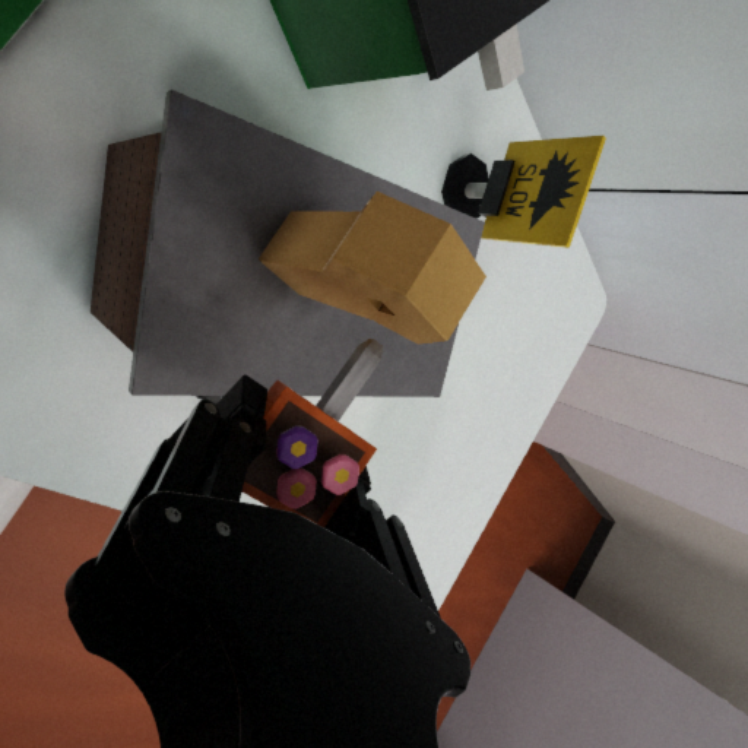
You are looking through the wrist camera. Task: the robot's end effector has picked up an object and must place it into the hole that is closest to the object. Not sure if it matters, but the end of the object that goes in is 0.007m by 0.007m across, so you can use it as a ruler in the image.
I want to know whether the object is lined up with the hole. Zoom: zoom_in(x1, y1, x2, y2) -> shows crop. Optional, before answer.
zoom_in(320, 260, 490, 430)
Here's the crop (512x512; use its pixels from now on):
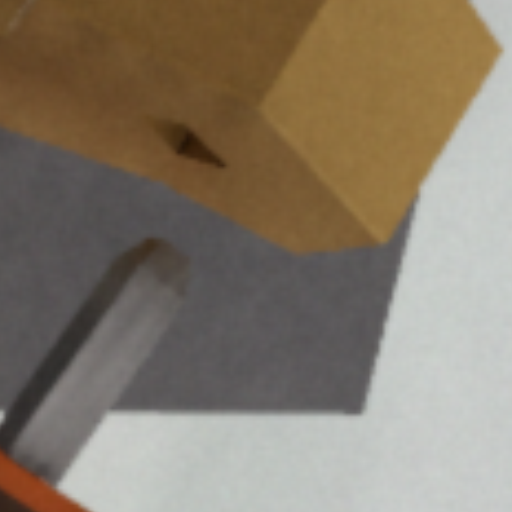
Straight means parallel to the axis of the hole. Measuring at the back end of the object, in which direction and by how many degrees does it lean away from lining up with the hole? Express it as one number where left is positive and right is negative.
+3°
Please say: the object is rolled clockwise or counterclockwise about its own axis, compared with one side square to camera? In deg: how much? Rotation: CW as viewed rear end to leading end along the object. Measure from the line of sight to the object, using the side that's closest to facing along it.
Unclear from this view: probably between 36° clockwise and 4° clockwise. I'd look again from closer, or from another side.
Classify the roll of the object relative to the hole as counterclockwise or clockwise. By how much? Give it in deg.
Can't tell exactly from this view: somewhere between 3° counterclockwise and 35° counterclockwise. I'd look again from closer, or from another side.
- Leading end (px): [171, 249]
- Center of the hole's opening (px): [181, 140]
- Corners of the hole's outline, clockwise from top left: [134, 111], [185, 125], [229, 169], [178, 154]
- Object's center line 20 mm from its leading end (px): [64, 401]
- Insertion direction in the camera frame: [0.52, -0.84, 0.13]
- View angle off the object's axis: 80°
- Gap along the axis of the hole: 10.2 mm
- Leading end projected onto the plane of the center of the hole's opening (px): [220, 170]
